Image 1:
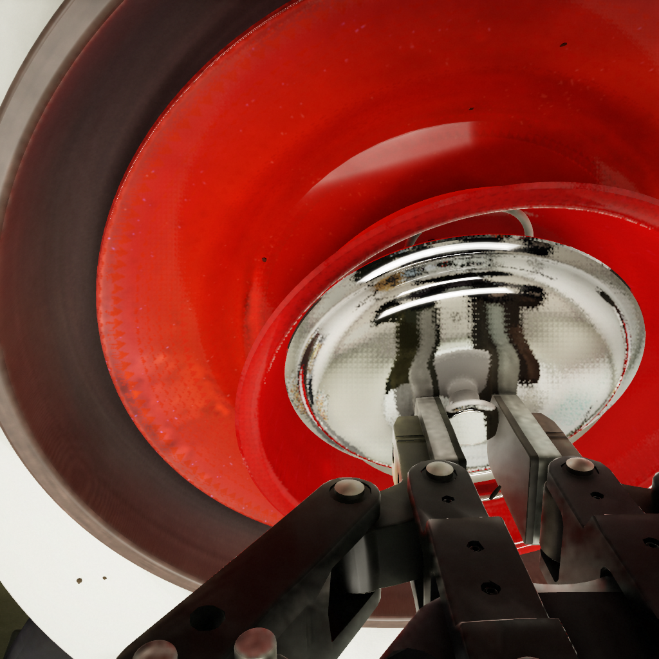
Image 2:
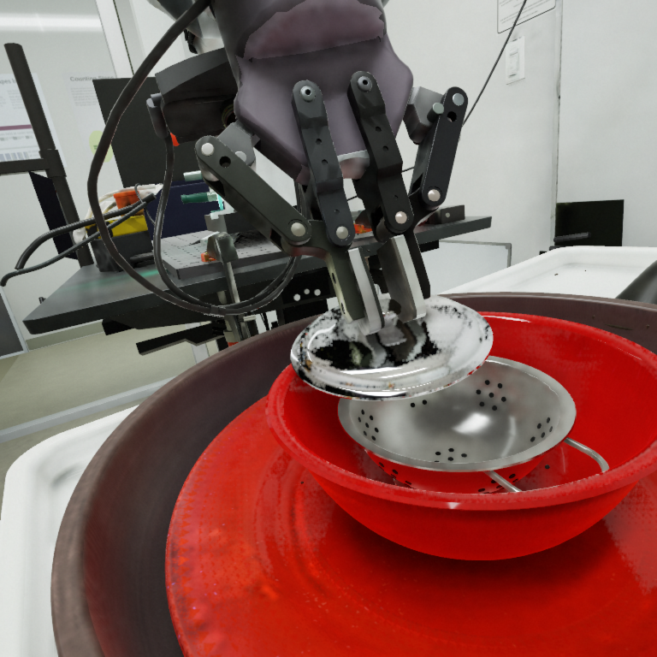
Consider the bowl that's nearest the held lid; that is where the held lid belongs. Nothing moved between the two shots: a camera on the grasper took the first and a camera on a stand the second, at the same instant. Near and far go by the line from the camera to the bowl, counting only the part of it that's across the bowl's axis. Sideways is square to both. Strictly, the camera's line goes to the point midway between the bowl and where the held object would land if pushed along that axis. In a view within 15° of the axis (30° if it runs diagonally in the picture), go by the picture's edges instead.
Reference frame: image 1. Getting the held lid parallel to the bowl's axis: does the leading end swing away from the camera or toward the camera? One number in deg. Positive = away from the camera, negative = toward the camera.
6

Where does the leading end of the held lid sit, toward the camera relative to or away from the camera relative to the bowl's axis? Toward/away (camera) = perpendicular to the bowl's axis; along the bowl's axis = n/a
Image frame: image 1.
toward

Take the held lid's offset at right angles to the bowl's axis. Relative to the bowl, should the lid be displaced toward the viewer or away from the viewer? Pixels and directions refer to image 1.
Away from the viewer

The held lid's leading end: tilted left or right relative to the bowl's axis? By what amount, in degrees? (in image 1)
right, 6°
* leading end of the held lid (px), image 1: (458, 373)
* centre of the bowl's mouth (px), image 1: (491, 421)
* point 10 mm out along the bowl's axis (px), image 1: (500, 445)
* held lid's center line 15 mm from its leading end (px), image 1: (467, 417)
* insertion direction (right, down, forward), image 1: [-0.07, -0.61, 0.79]
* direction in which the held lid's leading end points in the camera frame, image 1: [-0.01, -0.72, 0.70]
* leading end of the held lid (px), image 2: (387, 339)
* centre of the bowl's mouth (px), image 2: (448, 370)
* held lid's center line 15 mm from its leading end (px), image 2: (384, 312)
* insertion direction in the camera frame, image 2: [0.15, 0.94, 0.32]
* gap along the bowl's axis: 8.8 mm
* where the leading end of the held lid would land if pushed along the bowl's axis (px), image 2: (389, 355)
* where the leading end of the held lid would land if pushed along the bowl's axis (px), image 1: (451, 353)

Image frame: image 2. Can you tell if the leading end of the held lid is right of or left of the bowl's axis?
left

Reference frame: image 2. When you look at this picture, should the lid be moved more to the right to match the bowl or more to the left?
right
